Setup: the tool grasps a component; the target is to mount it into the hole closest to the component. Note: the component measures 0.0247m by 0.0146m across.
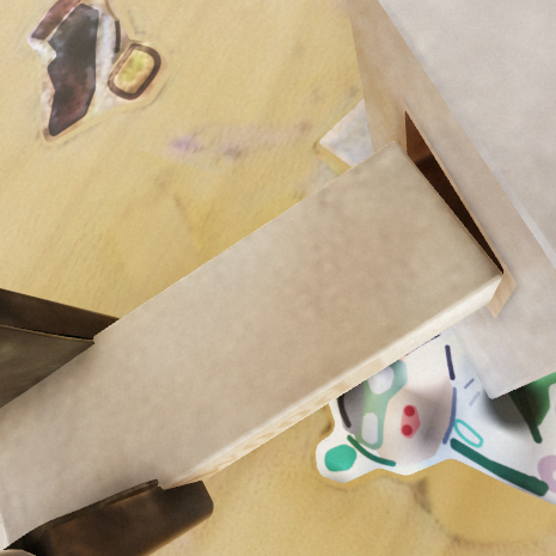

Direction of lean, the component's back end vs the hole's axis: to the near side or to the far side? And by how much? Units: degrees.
Near side, 2°
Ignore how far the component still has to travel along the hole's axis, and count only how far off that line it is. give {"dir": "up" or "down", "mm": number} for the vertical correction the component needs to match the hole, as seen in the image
{"dir": "up", "mm": 1.4}
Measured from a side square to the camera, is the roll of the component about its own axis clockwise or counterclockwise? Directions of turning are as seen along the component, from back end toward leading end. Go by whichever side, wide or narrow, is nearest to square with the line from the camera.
Counterclockwise
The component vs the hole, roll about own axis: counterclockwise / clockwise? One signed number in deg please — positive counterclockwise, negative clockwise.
-1
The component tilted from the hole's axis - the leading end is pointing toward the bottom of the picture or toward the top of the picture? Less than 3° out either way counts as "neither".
Up
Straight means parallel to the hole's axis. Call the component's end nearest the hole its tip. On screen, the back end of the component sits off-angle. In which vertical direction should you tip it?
Up
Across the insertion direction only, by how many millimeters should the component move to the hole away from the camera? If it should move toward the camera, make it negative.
+2.0 mm
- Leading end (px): (444, 222)
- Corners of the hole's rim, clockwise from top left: (404, 108), (504, 270), (488, 303), (407, 166)
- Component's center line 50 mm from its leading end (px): (164, 401)
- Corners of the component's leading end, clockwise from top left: (394, 137), (505, 275), (491, 301), (399, 182)
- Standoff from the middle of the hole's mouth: 1.6 mm
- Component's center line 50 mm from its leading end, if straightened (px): (148, 363)
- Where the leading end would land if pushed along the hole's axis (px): (455, 217)
